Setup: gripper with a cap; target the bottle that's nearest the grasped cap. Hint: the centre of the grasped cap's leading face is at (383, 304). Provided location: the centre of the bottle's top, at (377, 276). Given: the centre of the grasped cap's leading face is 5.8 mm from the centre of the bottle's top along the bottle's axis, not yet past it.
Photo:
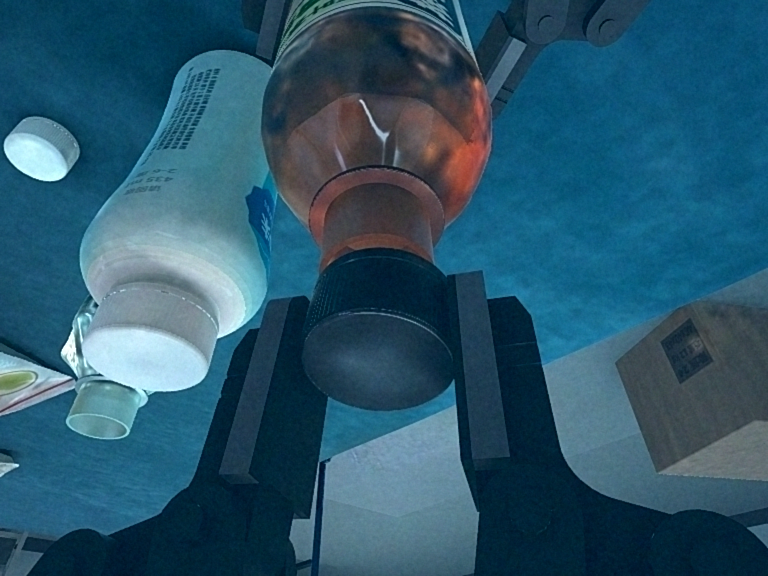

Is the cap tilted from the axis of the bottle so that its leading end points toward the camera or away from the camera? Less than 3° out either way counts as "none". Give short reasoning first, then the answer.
If it were straight, the cap would be seen about 51° from end-on
It's seen about 43° from end-on
Its rear end leans 51 - 43 = 8° toward the camera, so its leading end points away from the camera
So: away
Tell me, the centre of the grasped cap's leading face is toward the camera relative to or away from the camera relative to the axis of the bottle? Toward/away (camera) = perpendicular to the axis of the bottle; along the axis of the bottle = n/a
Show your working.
Leading end at (383, 304), bottle at (377, 276)
Gap along the axis ≈ 5.8 mm
Pushed straight on, it lands at (383, 283)
Its miss has a component of 6.6 px away from the camera
Scale that way ≈ 3.1 px/mm
Offset = 6.6 / 3.1 = 2.1 mm
So: away
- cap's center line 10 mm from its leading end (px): (380, 339)
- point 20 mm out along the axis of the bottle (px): (377, 355)
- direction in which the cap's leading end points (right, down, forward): [0.07, -0.66, 0.75]
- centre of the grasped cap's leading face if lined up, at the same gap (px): (377, 297)
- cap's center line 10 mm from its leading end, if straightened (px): (384, 343)
